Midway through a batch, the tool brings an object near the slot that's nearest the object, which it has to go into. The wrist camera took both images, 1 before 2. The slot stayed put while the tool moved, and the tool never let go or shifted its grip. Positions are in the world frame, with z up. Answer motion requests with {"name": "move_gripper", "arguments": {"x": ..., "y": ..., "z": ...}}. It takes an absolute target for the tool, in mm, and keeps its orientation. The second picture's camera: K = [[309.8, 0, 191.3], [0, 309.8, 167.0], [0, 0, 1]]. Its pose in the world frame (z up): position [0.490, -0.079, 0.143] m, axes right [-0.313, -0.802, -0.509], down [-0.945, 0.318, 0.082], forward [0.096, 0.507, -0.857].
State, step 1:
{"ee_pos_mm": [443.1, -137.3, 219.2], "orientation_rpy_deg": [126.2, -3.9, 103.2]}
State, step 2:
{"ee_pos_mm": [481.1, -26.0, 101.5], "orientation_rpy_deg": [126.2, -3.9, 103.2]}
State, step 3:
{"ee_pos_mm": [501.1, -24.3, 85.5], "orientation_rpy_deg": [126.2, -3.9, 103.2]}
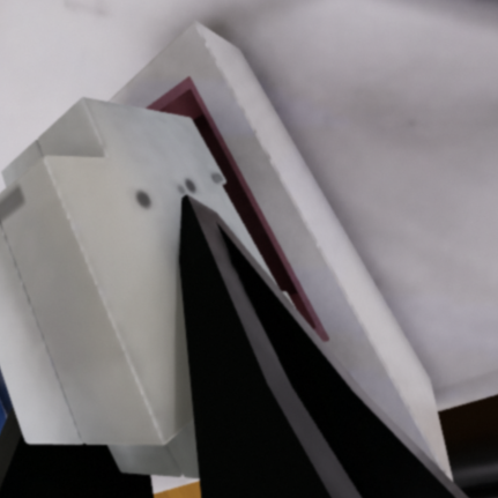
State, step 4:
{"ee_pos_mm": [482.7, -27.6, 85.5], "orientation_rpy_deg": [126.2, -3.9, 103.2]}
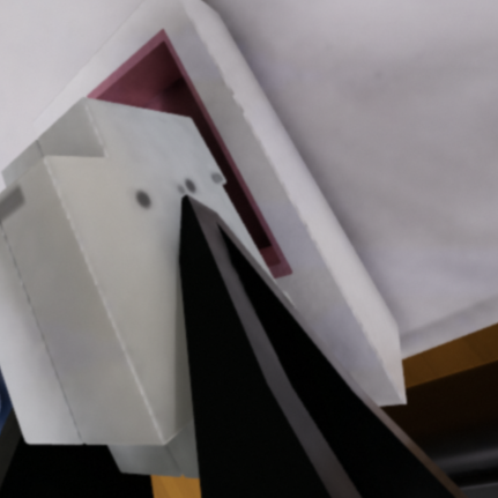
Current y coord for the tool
-27.6 mm
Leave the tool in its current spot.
{"name": "move_gripper", "arguments": {"x": 482.7, "y": -27.6, "z": 85.5}}
